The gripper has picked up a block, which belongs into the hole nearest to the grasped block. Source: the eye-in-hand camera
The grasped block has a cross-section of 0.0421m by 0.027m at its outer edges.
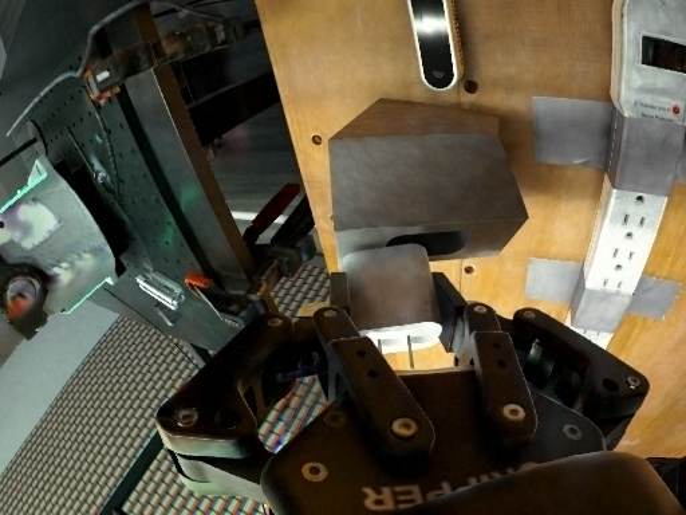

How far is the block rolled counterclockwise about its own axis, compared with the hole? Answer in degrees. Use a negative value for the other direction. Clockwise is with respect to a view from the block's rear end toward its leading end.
9
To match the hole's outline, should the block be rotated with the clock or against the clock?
with
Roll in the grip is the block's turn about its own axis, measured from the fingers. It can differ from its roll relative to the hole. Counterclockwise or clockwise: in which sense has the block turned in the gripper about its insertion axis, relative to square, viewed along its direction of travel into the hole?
Counterclockwise
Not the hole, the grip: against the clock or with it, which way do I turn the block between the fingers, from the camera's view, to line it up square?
with
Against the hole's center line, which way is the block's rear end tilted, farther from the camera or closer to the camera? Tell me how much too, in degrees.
15 deg closer
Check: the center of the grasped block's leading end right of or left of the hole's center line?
left
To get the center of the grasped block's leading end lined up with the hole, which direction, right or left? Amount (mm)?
22 mm right
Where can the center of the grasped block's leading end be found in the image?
(385, 264)
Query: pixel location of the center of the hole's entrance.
(427, 245)
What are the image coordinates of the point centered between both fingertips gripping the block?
(385, 289)
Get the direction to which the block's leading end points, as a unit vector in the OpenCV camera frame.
[-0.03, -0.78, 0.62]
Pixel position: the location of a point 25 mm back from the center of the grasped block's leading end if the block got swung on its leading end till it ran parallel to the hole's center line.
(391, 313)
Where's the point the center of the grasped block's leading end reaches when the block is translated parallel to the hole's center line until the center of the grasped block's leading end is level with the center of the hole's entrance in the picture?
(383, 251)
